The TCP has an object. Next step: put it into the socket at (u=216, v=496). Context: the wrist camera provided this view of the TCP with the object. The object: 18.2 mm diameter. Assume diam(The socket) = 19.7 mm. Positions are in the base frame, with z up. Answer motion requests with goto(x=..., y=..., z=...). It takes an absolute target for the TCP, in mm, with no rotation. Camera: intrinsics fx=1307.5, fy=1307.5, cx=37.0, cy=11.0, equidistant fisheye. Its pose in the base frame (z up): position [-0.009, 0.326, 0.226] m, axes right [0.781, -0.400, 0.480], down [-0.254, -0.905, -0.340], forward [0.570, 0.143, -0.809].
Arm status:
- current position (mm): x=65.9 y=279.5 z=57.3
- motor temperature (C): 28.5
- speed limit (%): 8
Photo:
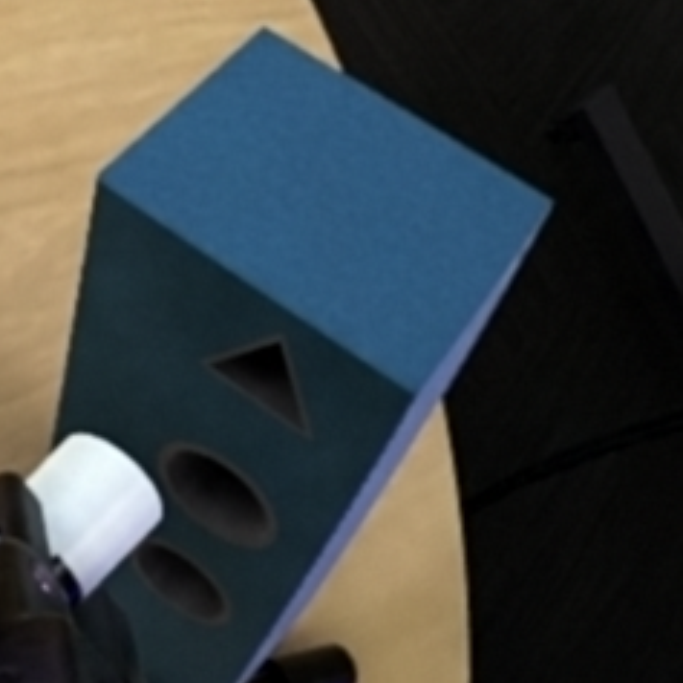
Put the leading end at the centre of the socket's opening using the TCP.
goto(x=82.0, y=268.1, z=55.8)
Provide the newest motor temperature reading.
28.5 C
